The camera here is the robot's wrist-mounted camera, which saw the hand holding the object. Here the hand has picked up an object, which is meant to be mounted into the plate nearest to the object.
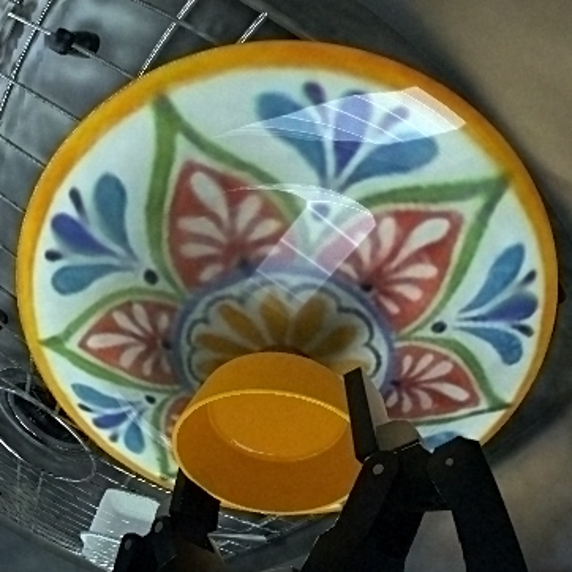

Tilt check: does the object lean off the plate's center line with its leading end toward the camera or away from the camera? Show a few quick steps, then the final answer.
Leading end at (277, 412)
20 mm back along its center line: (272, 448)
If it were straight, that would be at (274, 449)
The difference has a component of 1.4 px toward the camera
At about 1.52 px/mm, that's 1.4 / 1.52 = 0.9 mm
Its tail end leans asin(0.9 / 20) = 3° that way, so its leading end points away from the camera
Final answer: Away
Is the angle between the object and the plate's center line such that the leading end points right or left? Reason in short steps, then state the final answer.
Leading end at (277, 412)
20 mm back along its center line: (272, 448)
If it were straight, that would be at (274, 449)
The difference has a component of 2.1 px left
At about 2.61 px/mm, that's 2.1 / 2.61 = 0.8 mm
Its tail end leans asin(0.8 / 20) = 2° that way, so its leading end points right
Final answer: Right
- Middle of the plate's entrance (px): (278, 389)
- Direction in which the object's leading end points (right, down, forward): [0.04, -0.49, 0.87]
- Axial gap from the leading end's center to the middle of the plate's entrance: 14.4 mm
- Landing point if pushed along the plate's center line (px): (279, 389)
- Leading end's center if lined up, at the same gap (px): (277, 412)
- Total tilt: 4°
